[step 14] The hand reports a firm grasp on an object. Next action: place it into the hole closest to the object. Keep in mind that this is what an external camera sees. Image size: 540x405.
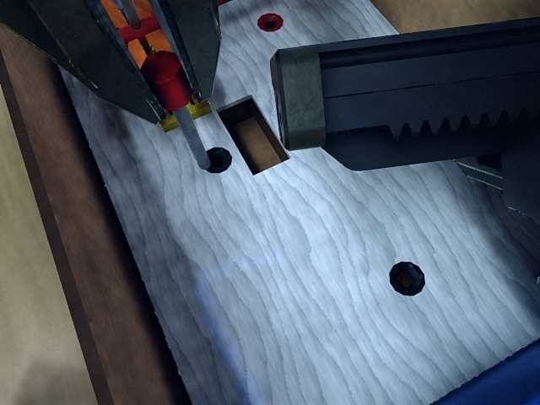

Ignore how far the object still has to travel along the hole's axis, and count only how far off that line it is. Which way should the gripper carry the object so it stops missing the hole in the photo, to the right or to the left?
It should carry it to the right.
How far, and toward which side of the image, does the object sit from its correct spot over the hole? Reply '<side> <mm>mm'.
left 4.1mm
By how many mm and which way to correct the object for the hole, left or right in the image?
4.1 mm right
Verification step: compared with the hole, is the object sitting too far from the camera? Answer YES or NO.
NO
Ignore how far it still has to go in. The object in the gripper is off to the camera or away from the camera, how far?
To the camera, 2.1 mm.
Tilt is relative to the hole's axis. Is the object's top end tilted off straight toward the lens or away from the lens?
Toward the lens, 4 degrees.
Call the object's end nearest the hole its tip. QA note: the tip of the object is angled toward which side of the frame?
Right
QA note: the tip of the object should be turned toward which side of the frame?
Left
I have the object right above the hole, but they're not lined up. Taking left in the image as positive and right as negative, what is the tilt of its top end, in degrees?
3°
